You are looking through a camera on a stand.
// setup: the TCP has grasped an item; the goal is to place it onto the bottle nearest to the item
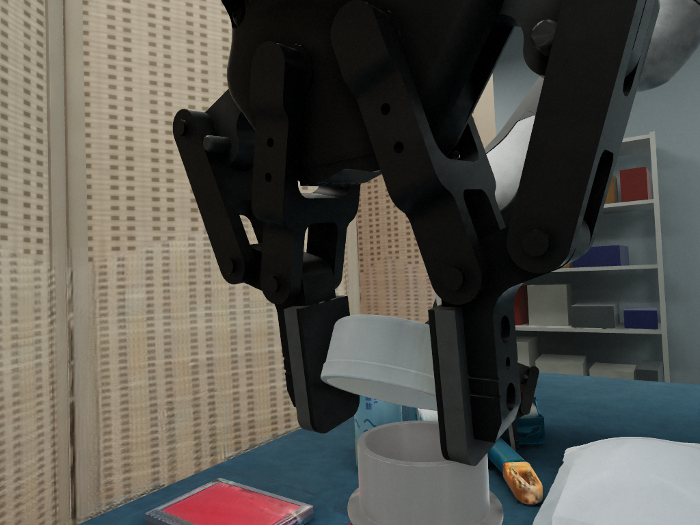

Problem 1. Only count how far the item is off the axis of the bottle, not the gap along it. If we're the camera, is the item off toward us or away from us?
away from us

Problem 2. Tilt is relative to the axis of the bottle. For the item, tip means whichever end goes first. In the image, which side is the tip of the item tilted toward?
Left

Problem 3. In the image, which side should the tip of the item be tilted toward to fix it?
Right

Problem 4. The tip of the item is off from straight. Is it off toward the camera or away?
toward

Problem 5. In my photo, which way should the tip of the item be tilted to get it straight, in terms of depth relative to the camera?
Away from the camera

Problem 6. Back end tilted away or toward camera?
away

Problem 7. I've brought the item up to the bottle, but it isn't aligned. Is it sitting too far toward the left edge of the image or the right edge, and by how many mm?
The left edge, 7.5 mm
